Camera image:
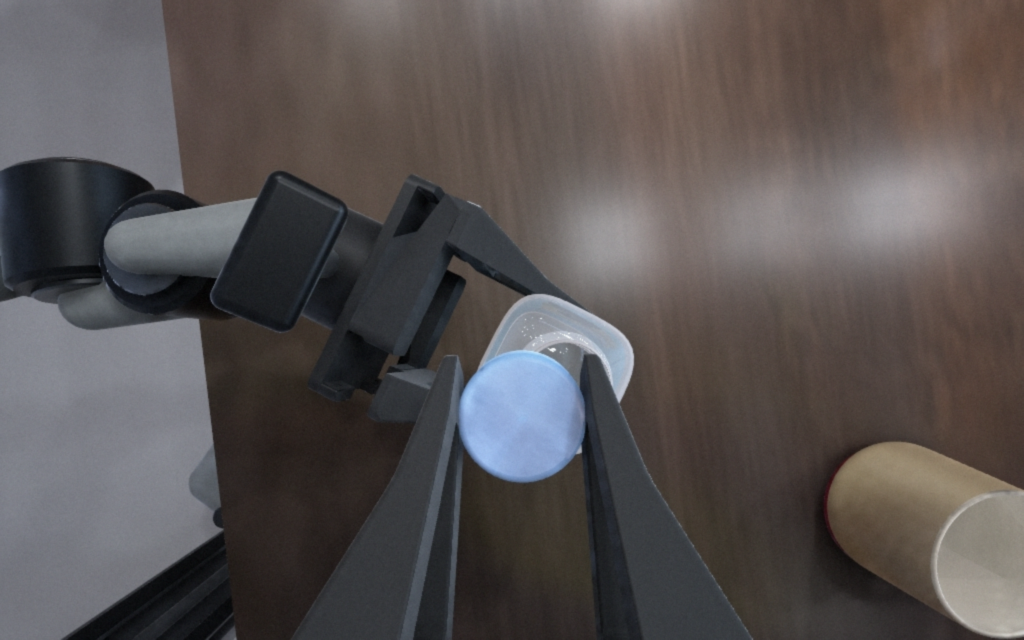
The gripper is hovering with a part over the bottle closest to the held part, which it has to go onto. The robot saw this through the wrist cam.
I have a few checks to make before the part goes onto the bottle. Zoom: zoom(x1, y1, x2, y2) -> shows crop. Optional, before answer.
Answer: zoom(370, 260, 700, 590)
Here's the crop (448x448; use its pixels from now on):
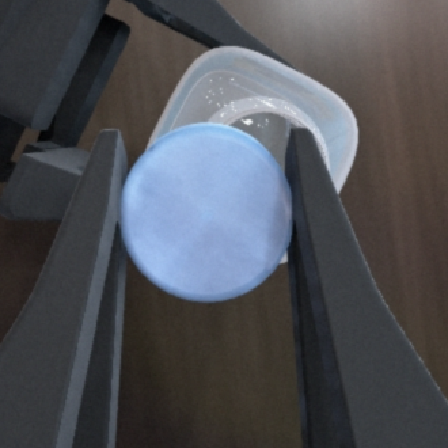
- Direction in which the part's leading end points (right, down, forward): [0.03, 0.02, 1.00]
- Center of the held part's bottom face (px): (206, 201)
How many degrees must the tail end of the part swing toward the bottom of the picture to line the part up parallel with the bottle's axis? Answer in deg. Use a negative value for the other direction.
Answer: 0
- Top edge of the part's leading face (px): (206, 122)
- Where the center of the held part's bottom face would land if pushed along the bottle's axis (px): (206, 192)
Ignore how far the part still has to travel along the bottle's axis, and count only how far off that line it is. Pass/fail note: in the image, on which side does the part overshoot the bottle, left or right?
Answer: Left
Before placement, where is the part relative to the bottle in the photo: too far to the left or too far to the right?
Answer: It's too far to the left.
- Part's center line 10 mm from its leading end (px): (206, 210)
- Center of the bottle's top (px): (267, 172)
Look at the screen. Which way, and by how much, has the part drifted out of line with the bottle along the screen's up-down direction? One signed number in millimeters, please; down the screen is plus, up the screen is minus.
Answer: +4.3 mm
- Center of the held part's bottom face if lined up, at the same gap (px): (273, 179)
